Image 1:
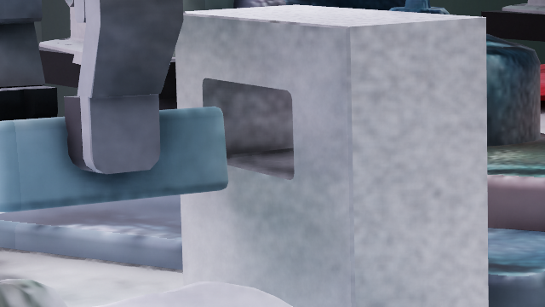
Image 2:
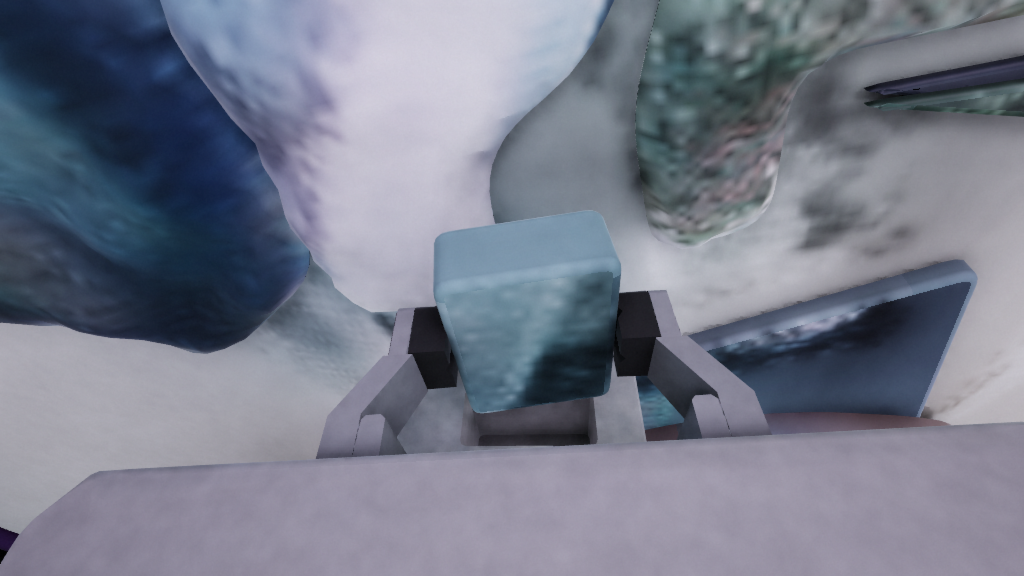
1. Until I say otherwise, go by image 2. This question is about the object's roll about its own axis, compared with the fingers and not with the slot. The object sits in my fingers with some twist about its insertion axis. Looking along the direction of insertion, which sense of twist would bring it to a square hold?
Clockwise
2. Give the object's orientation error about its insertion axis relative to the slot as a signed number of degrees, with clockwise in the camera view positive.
-7.5°
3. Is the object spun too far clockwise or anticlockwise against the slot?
anticlockwise
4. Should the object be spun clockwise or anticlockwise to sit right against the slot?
clockwise
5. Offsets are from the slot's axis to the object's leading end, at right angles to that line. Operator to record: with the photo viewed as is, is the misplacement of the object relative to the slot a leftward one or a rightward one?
Rightward
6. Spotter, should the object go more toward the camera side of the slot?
Yes
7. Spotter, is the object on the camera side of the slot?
No
